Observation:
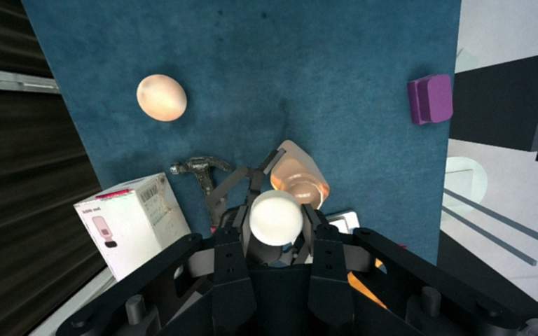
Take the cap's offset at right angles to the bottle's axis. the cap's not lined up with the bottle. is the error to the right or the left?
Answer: to the left

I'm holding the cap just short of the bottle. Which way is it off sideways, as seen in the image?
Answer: Left.

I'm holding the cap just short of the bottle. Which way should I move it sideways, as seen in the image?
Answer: Right.
